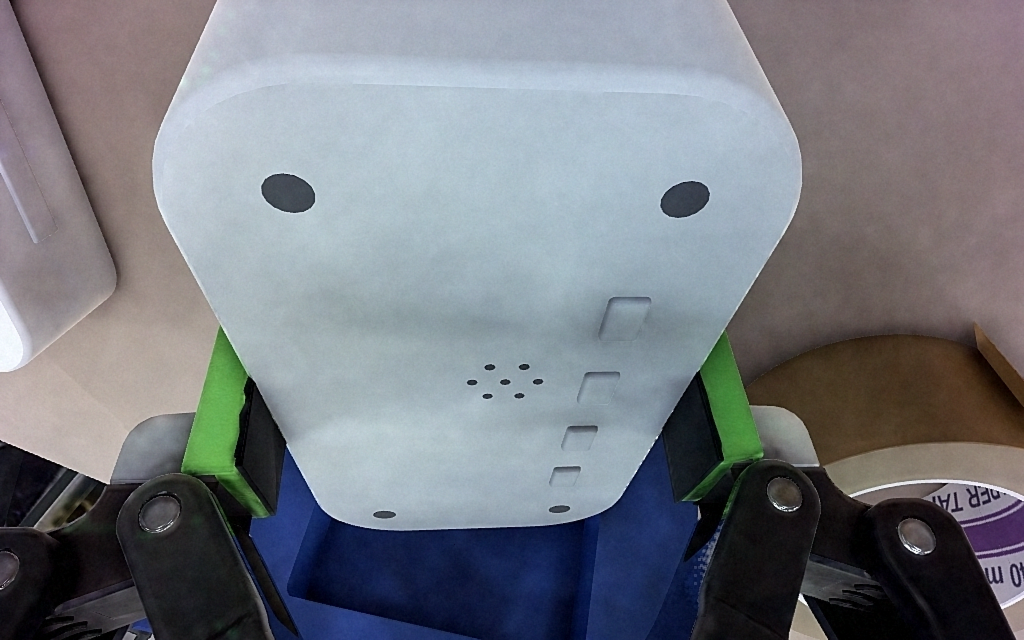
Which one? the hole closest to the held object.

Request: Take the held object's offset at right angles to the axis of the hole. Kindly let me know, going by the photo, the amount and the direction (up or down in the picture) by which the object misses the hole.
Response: Up, 21 mm
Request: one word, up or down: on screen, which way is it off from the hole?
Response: up
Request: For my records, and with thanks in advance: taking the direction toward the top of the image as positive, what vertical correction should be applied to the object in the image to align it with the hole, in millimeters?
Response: -21 mm
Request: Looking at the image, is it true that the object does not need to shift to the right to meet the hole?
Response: Yes
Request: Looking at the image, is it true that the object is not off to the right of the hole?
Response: No
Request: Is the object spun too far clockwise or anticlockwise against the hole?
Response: anticlockwise
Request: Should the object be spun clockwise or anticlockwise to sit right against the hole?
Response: clockwise
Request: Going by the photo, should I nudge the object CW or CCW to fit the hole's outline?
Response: Nudge it 14° CW.
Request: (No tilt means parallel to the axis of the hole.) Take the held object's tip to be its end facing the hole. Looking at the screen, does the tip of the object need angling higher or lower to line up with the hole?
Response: Higher
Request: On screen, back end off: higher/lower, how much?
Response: Higher, 7°
